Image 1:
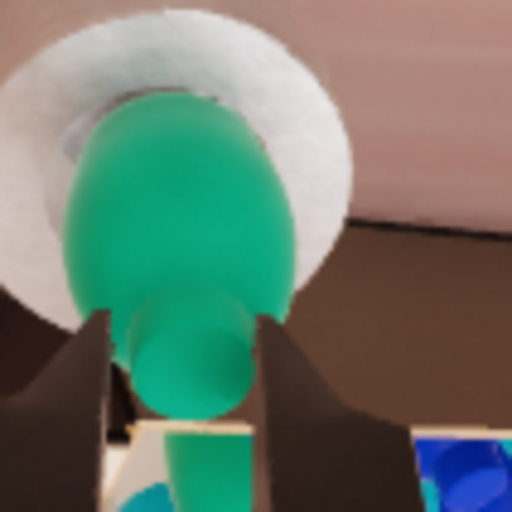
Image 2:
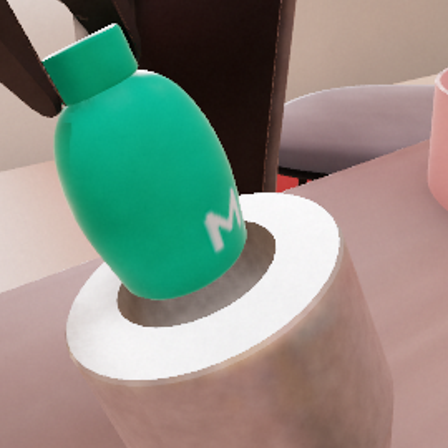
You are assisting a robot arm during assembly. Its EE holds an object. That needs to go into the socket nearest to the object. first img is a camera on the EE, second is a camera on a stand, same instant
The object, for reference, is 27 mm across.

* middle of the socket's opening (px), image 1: [158, 190]
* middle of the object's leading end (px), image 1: [171, 169]
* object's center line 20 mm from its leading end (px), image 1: [181, 260]
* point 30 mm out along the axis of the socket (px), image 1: [177, 333]
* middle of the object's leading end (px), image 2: [186, 258]
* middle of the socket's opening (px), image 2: [193, 267]
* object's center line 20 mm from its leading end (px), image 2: [138, 161]
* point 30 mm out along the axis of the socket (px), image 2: [116, 108]
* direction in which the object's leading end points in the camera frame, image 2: [0.42, 0.85, 0.32]
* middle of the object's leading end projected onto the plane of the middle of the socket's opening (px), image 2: [187, 259]
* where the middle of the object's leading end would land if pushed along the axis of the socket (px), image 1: [171, 169]

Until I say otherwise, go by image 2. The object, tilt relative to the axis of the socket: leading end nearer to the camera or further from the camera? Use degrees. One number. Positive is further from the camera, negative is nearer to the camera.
+1

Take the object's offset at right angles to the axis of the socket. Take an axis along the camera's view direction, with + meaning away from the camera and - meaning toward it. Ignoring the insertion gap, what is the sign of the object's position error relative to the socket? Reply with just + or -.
+

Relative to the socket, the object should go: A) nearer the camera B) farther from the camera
A
